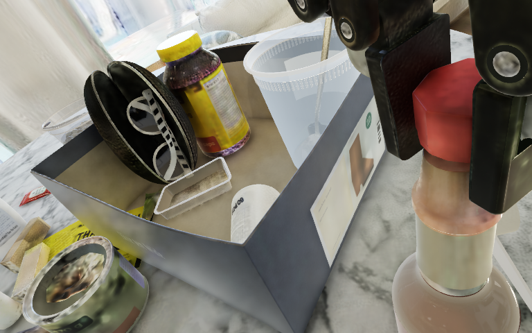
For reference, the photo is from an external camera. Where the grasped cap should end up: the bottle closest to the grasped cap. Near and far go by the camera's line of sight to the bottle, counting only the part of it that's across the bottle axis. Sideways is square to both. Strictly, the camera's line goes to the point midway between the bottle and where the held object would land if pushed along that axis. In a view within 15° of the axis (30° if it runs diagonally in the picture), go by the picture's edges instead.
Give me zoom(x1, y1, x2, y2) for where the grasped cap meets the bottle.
zoom(342, 20, 532, 210)
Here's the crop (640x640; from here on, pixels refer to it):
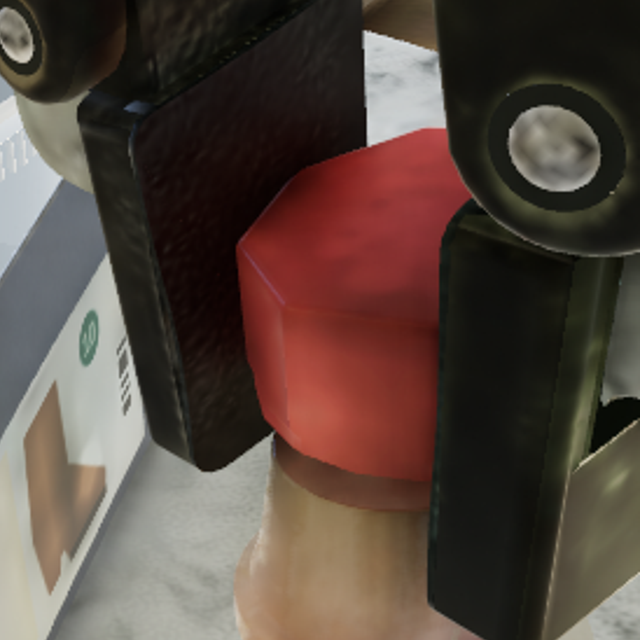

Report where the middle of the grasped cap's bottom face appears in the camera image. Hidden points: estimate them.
x=424, y=370

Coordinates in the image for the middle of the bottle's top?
x=389, y=438

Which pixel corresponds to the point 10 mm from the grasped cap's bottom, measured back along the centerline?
x=428, y=269

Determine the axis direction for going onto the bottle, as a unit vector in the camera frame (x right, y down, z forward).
[0.32, 0.73, 0.60]

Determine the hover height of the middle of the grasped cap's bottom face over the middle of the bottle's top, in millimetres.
8 mm

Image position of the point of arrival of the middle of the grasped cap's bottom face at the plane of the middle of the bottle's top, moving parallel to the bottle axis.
x=419, y=444

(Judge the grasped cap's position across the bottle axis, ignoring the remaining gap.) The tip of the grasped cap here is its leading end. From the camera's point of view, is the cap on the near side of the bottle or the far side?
The near side.

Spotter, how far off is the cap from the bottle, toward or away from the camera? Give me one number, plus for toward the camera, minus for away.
+1 mm

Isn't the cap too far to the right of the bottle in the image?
Yes

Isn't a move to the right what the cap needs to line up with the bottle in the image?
No

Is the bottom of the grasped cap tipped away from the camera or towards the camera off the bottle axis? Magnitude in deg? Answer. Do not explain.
away, 4.3 deg

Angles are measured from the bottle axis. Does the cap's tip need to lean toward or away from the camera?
It needs to lean toward the camera.
